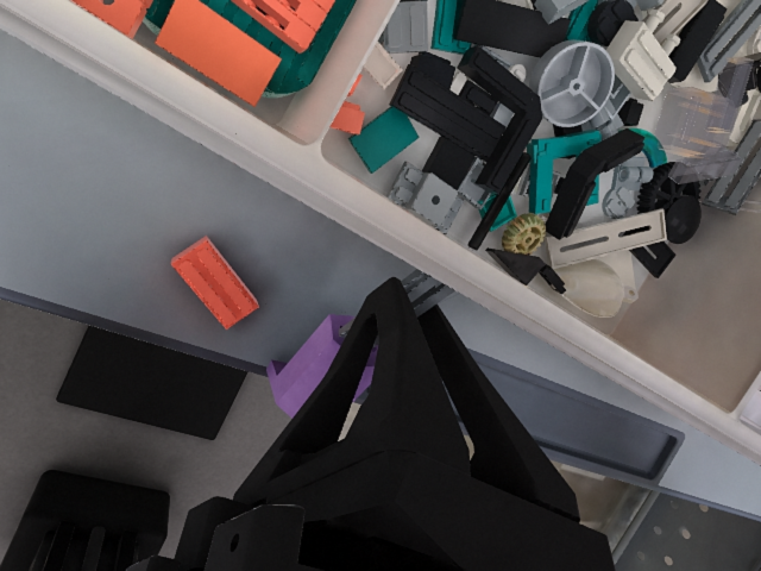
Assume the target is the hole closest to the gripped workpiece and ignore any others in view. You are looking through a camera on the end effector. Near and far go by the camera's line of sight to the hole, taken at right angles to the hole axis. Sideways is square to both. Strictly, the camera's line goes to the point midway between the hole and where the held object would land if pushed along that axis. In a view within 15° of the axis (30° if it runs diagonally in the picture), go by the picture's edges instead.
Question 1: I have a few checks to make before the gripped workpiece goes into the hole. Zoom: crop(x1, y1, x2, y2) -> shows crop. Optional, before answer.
crop(280, 180, 470, 370)
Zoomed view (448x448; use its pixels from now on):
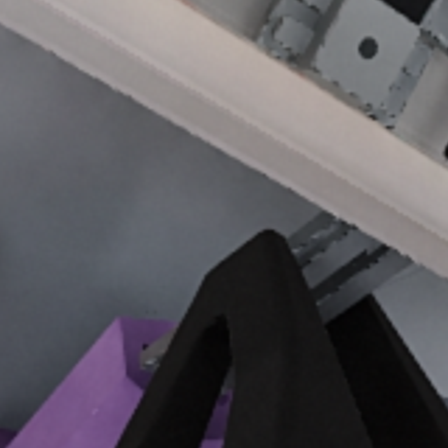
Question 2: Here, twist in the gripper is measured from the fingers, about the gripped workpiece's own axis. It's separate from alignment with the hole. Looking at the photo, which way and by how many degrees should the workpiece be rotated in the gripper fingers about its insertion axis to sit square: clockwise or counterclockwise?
clockwise, 10.8°
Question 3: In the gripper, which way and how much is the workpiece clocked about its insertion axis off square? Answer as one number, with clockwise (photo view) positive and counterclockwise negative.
-10.8°
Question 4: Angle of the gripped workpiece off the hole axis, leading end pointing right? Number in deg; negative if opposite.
-8.9
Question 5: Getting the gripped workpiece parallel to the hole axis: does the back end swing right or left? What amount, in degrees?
8.9° left
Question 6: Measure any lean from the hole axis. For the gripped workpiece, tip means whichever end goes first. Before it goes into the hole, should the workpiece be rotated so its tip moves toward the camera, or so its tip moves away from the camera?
It should be rotated so its tip moves toward the camera.
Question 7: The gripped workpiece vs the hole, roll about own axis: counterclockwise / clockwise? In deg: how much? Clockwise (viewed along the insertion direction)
9.8° counterclockwise
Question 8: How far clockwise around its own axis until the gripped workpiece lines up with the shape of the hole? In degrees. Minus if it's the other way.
+9.8
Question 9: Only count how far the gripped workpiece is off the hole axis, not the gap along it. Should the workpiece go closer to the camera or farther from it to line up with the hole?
Farther
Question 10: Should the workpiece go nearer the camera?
No
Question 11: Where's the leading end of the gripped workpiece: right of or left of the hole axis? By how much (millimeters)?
0.7 mm left
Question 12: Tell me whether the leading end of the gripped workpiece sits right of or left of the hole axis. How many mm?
0.7 mm left
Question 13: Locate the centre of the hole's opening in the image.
[187, 376]
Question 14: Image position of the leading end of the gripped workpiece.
[179, 379]
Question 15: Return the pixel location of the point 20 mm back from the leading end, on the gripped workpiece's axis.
[262, 318]
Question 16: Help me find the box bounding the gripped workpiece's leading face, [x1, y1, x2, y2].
[139, 353, 218, 400]
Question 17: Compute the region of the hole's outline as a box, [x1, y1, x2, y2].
[143, 343, 229, 405]
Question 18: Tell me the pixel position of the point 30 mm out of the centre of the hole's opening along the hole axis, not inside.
[304, 248]
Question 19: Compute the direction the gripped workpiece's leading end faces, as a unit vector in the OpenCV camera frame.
[-0.64, 0.52, 0.56]
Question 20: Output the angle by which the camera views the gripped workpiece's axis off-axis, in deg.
49.5
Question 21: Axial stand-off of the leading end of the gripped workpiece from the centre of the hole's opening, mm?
1.3 mm
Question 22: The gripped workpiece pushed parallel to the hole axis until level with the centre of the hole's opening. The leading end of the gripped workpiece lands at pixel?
[174, 384]
